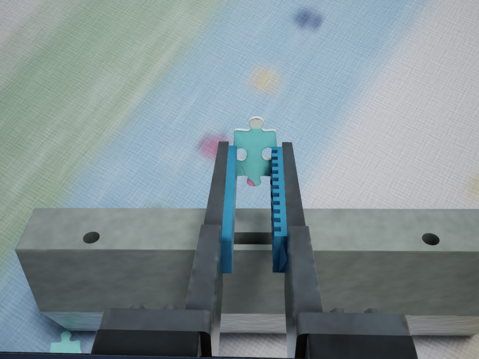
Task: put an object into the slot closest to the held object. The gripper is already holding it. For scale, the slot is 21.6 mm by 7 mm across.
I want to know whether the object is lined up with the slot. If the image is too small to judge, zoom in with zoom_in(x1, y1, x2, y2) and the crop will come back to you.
zoom_in(170, 80, 340, 250)
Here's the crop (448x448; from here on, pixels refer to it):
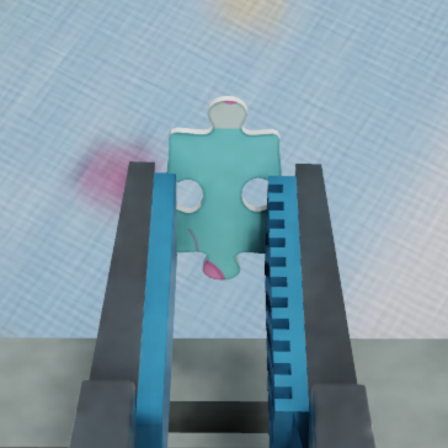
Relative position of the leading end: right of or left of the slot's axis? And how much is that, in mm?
Left, 1.9 mm
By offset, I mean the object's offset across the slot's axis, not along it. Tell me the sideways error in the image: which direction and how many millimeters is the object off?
Left, 1.9 mm
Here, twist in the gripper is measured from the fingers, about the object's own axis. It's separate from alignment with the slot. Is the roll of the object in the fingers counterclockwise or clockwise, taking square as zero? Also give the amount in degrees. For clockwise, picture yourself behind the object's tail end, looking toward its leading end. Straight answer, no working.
0°
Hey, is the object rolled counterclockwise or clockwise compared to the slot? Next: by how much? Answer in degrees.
0°
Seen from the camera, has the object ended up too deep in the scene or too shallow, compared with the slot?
Too deep
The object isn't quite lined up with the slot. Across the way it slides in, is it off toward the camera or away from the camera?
away
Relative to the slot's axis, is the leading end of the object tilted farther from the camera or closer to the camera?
Closer
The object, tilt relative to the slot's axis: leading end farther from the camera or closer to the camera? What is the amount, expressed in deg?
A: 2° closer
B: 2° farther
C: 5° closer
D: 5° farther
C
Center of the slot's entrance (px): (234, 417)
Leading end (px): (221, 277)
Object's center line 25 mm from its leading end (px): (224, 126)
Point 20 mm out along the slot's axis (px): (234, 321)
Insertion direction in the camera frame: [0.02, 0.78, 0.63]
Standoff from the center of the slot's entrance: 27.8 mm
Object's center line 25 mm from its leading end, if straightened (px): (219, 134)
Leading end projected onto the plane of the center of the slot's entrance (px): (222, 413)
